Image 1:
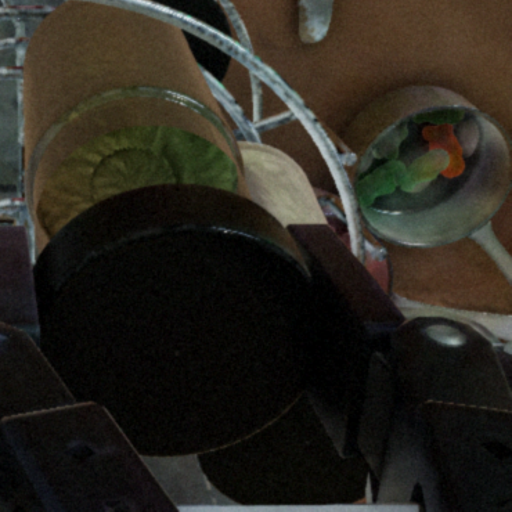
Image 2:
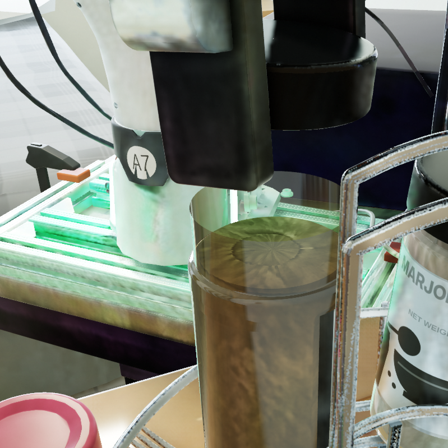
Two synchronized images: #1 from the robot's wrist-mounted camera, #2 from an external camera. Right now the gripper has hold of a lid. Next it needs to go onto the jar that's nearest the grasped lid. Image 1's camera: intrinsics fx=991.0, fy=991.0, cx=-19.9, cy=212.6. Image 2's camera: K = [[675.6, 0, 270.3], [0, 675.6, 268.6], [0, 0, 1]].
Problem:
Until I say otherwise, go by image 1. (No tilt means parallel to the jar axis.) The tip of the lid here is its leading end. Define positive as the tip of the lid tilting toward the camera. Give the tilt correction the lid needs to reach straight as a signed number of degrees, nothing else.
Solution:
-5

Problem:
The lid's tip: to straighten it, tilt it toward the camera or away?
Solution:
Away, by 5°.
